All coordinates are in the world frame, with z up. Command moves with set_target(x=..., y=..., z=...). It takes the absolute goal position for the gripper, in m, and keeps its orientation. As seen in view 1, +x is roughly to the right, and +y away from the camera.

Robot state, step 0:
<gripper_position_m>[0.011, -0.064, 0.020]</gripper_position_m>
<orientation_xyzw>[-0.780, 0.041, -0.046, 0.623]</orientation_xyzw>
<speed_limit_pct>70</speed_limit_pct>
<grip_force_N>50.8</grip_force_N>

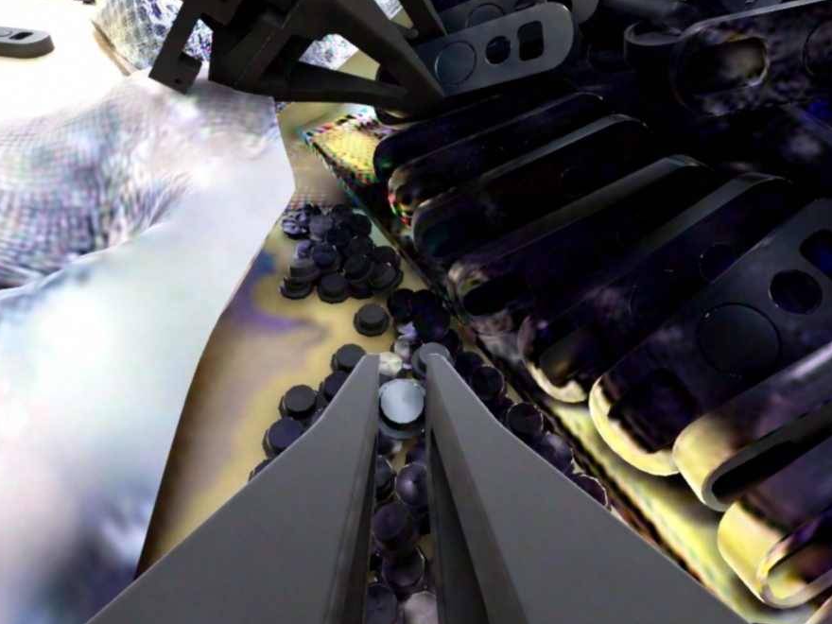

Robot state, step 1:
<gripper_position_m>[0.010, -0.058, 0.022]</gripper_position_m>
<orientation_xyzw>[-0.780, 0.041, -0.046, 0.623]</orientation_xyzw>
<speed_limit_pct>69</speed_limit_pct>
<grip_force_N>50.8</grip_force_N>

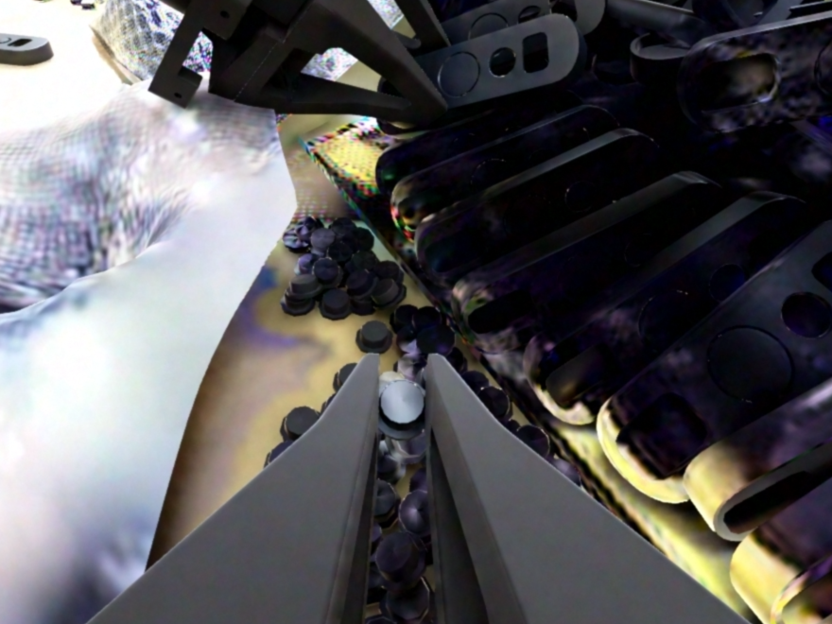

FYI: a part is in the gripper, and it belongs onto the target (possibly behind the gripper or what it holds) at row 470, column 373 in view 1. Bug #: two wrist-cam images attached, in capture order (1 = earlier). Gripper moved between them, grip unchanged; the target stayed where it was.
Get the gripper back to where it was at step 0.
set_target(x=0.011, y=-0.064, z=0.020)
